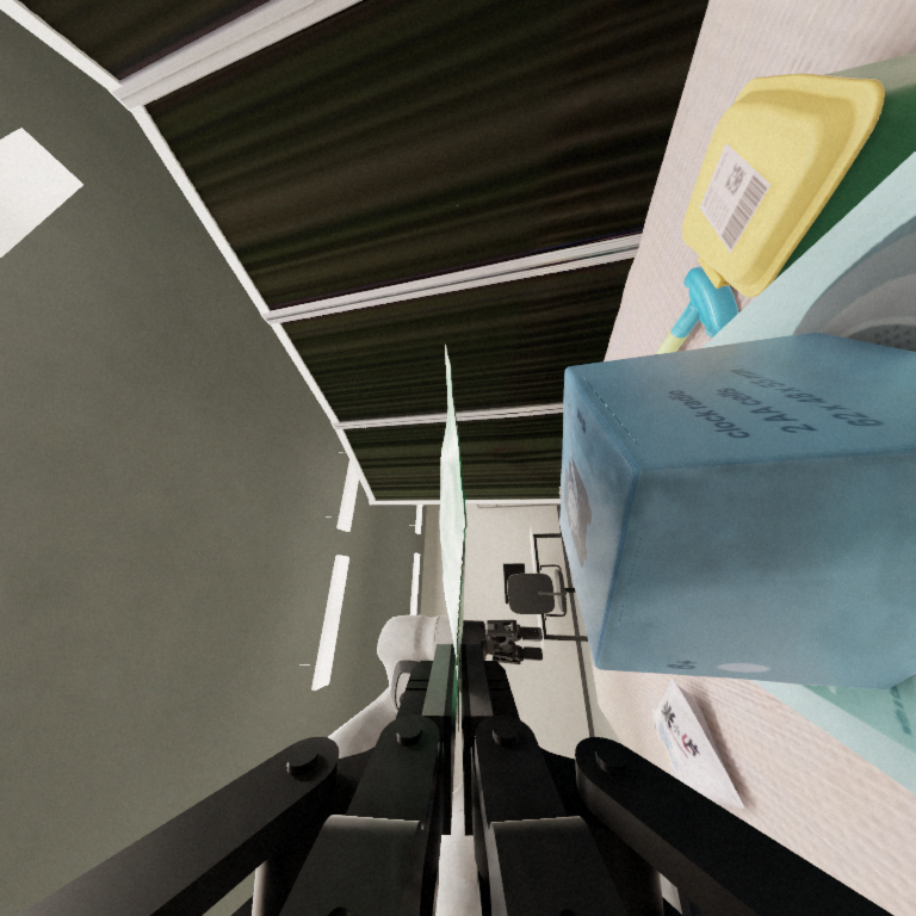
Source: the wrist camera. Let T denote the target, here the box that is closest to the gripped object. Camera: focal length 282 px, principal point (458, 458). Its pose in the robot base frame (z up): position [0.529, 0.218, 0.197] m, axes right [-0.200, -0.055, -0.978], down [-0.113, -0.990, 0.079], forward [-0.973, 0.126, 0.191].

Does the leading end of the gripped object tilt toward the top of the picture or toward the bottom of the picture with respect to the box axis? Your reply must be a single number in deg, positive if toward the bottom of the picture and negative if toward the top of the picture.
0
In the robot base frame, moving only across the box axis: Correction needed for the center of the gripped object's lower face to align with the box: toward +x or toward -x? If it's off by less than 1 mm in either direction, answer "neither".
-x
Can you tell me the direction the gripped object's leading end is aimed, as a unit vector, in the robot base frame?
[-0.23, -0.03, -0.97]
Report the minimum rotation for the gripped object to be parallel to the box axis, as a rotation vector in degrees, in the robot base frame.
[2, -14, 0]
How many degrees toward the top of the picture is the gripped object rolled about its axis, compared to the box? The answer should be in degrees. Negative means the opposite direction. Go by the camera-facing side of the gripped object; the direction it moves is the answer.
-1
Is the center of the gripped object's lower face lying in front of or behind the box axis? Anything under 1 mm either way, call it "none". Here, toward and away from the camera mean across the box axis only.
in front
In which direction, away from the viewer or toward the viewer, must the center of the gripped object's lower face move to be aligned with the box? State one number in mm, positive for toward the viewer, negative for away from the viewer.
-7.7
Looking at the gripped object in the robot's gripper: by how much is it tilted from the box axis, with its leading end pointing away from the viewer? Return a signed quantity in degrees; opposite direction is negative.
14
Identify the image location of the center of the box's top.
(577, 510)
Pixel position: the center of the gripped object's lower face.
(460, 524)
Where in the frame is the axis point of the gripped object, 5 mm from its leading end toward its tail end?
(447, 525)
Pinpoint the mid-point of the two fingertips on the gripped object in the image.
(458, 686)
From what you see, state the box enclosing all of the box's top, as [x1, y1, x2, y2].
[558, 365, 635, 672]
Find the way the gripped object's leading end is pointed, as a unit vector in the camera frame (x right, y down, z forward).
[1.00, -0.02, 0.04]
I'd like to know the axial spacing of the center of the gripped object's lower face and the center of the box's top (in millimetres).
42.0
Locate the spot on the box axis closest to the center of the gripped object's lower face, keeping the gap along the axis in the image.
(464, 515)
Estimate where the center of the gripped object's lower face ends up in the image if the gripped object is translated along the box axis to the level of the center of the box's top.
(583, 520)
